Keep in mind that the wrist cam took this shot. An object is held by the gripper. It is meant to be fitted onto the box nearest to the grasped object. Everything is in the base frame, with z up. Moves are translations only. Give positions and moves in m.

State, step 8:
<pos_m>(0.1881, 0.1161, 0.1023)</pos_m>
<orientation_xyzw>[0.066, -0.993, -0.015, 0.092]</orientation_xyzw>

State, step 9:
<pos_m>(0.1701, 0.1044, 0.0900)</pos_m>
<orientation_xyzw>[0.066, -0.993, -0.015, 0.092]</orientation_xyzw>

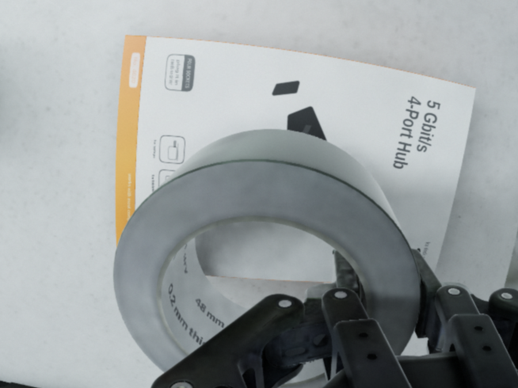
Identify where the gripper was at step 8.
(0.1881, 0.1161, 0.1023)
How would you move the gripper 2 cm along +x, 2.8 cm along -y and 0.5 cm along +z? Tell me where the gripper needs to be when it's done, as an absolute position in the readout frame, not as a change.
(0.1901, 0.0764, 0.0950)
